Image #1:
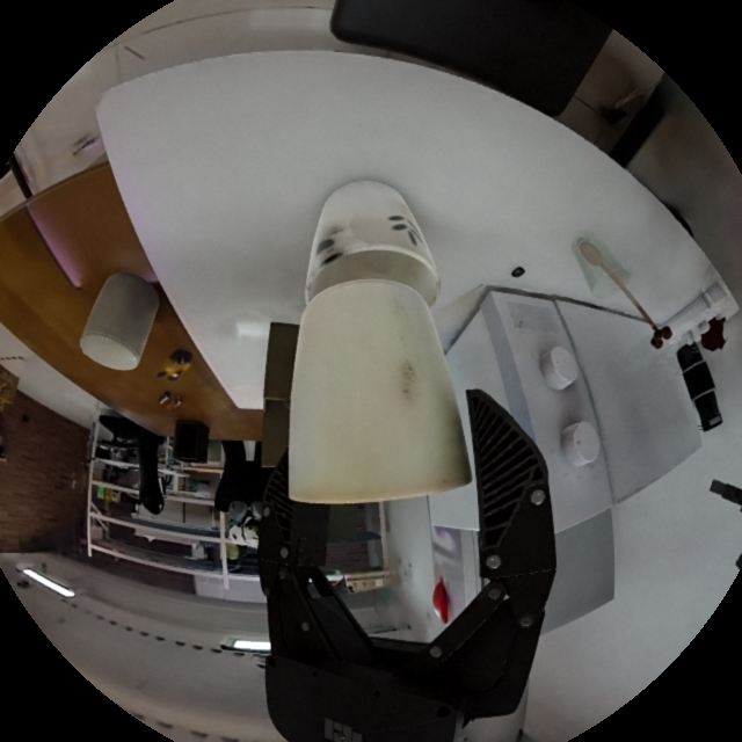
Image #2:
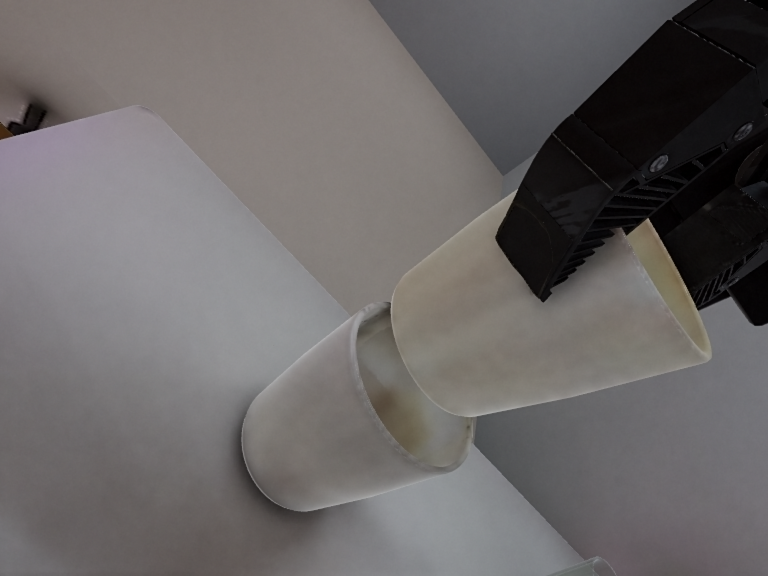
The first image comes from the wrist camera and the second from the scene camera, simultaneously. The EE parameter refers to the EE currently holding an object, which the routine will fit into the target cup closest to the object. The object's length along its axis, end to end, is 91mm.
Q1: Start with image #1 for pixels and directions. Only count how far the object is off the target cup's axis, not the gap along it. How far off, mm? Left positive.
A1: 6 mm

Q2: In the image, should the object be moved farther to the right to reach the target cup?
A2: Yes

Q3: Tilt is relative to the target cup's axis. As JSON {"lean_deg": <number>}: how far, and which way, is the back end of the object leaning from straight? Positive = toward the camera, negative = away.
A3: {"lean_deg": -5}

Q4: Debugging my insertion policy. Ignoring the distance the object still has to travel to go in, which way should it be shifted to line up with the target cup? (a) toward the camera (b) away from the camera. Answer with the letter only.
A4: b

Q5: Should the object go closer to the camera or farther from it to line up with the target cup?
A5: Farther
